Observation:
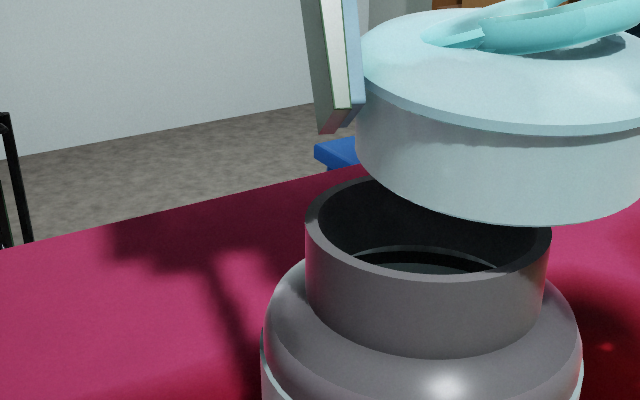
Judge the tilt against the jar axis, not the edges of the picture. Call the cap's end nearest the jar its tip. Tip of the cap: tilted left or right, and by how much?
Left by 2°

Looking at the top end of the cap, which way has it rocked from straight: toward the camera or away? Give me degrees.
Toward the camera, 5°

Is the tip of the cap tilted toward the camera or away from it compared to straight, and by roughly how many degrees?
Away from the camera, 5°

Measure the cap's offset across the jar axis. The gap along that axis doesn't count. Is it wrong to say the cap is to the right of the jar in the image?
No

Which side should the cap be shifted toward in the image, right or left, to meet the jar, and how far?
Left, 14 mm
